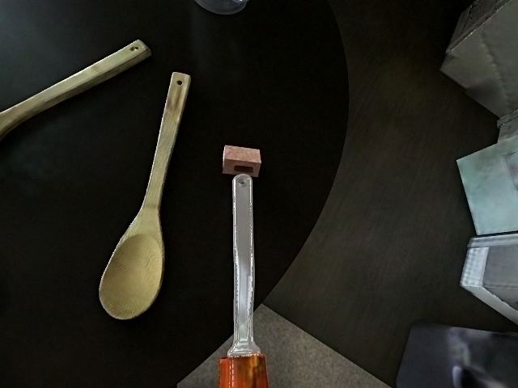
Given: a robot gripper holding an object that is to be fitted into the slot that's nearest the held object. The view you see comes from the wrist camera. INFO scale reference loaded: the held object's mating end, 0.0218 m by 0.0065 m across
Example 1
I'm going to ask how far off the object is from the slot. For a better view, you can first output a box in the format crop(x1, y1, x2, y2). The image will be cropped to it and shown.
crop(170, 130, 270, 230)
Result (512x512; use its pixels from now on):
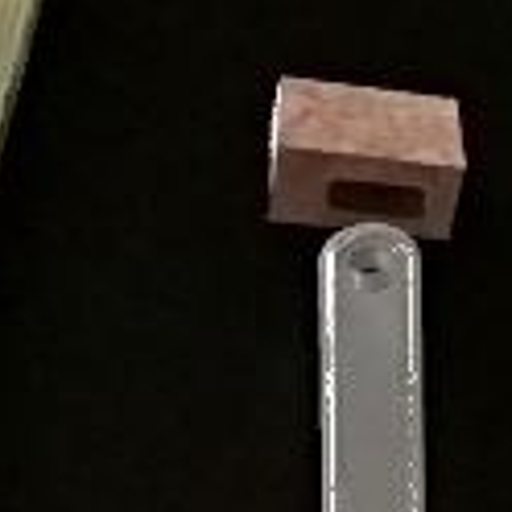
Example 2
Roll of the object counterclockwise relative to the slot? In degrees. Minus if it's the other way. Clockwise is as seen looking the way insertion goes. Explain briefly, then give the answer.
Across its leading end, its midline runs from [343, 232] to [394, 226]
Matched to the slot, that would run from [343, 227] to [394, 232]
So it's rolled about 17° counterclockwise
So: +17
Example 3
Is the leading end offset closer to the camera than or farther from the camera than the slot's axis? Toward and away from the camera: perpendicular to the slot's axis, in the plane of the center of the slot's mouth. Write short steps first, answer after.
Leading end at [369, 229], slot at [378, 199]
Gap along the axis ≈ 18.0 mm
Pushed straight in, it lands at [367, 182]
Its miss has a component of 17.4 px closer to the camera
Scale that way ≈ 3.56 px/mm
Offset = 17.4 / 3.56 = 4.9 mm
So: Closer
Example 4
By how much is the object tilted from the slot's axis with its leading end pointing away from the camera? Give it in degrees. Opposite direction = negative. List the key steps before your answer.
Leading end at [369, 229]
50 mm back along its center line: [374, 415]
If it were straight, that would be at [374, 390]
The difference has a component of 27.3 px farther from the camera
At about 3.71 px/mm, that's 27.3 / 3.71 = 7.4 mm
Its back end leans asin(7.4 / 50) = 9° that way, so its leading end points closer to the camera
So: -9
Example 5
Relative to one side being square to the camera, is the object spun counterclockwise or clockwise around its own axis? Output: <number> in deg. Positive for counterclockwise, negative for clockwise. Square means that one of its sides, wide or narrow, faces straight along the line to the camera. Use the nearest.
+7
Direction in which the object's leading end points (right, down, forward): [-0.06, -0.77, 0.64]
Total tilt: 8°
